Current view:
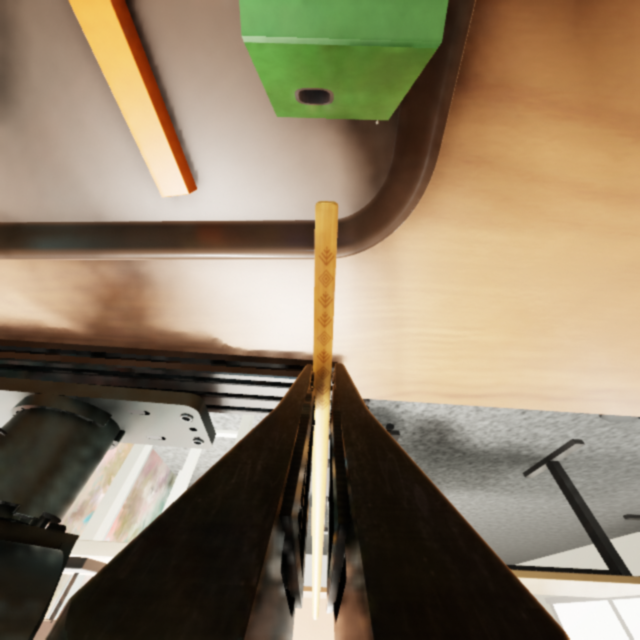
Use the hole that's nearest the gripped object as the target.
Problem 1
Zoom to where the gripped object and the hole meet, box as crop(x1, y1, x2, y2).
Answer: crop(160, 0, 450, 290)
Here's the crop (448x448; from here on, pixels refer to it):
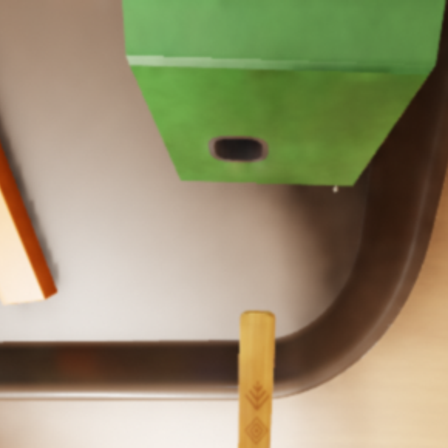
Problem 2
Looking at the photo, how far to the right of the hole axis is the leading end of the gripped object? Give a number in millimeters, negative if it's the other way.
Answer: 4
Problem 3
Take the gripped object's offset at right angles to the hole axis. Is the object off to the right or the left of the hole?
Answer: It's off to the right.
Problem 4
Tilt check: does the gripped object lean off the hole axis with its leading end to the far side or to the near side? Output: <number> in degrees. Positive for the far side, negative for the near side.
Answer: 1
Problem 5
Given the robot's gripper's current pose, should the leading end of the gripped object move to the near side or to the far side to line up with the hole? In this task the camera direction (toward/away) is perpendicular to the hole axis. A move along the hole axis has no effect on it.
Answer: near side
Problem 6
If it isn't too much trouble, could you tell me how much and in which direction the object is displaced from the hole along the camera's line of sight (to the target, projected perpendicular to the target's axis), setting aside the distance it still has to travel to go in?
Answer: 4 mm away from the camera
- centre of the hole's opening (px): (238, 150)
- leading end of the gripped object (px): (257, 311)
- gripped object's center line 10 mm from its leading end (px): (256, 366)
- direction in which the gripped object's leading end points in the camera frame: [0.02, -0.93, -0.36]
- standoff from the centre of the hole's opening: 23 mm
